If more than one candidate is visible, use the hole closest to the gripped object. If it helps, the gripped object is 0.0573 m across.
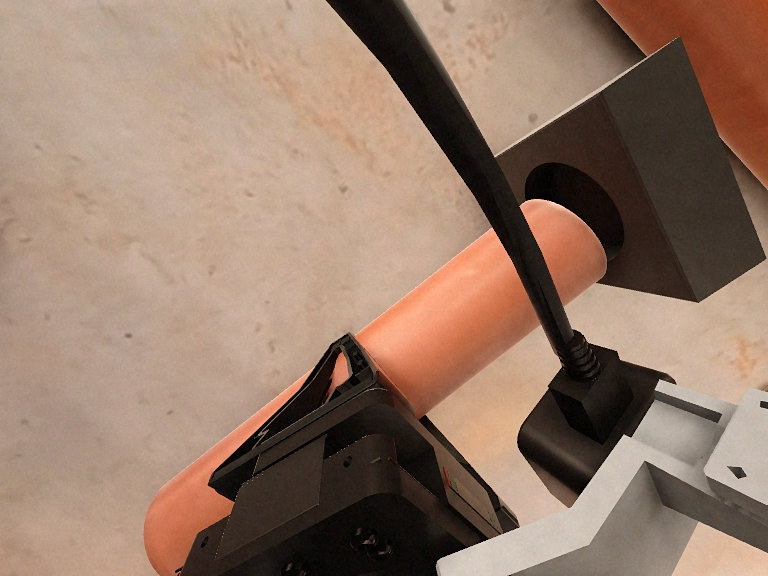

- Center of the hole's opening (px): [566, 215]
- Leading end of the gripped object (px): [557, 241]
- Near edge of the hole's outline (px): [603, 188]
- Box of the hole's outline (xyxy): [524, 162, 623, 262]
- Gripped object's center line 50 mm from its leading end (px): [486, 296]
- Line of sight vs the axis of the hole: 59 degrees
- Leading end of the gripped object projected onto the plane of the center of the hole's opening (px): [568, 234]

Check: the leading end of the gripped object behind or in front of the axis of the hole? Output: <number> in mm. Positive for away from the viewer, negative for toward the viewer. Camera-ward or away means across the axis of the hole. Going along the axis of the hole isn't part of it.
10.0

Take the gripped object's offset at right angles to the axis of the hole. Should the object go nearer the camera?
Yes

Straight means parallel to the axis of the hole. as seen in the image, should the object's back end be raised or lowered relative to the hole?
it should be raised.

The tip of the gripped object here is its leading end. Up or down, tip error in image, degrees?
Up 4°

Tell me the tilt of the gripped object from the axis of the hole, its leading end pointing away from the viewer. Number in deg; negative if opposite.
1

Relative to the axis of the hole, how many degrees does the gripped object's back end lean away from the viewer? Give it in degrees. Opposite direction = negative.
-1

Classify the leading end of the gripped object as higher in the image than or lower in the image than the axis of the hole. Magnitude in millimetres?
Lower, 8.6 mm

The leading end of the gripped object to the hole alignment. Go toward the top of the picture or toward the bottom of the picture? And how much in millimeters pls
Up, 8.6 mm
